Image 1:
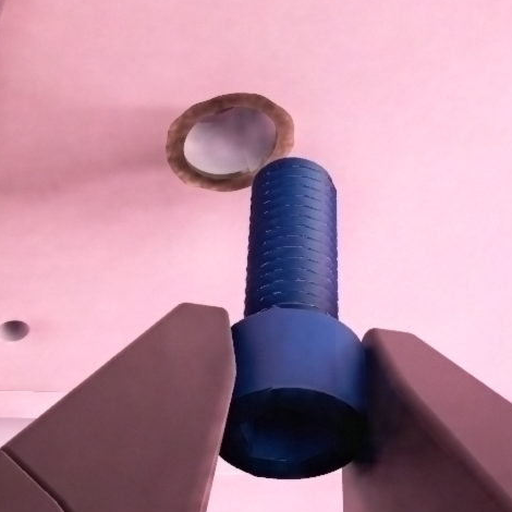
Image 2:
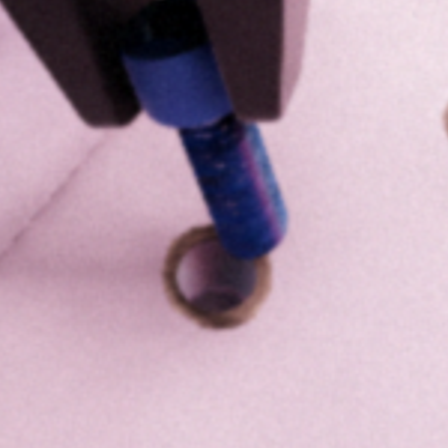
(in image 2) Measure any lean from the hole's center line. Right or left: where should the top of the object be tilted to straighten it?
right
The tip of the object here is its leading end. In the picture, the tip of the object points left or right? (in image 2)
right
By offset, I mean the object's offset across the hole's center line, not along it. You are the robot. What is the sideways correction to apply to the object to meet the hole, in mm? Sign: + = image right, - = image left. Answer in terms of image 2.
-4.4 mm
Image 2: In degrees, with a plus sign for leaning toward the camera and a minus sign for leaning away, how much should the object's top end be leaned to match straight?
+2°
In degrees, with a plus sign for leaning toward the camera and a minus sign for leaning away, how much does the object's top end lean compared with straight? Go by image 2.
-2°
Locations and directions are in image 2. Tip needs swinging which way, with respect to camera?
Away from the camera.
